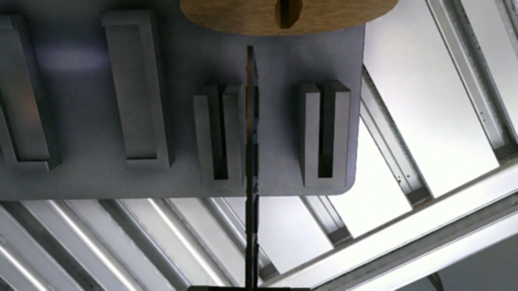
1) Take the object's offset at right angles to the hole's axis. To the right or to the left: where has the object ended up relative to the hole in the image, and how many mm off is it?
To the left, 9.2 mm
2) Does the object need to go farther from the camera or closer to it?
Closer to the camera, by 5.5 mm.
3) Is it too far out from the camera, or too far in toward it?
Too far out from the camera, 5.5 mm.
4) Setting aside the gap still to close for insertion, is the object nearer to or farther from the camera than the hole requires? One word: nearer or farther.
farther
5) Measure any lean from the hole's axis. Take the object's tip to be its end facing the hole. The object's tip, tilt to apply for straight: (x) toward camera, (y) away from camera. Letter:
x
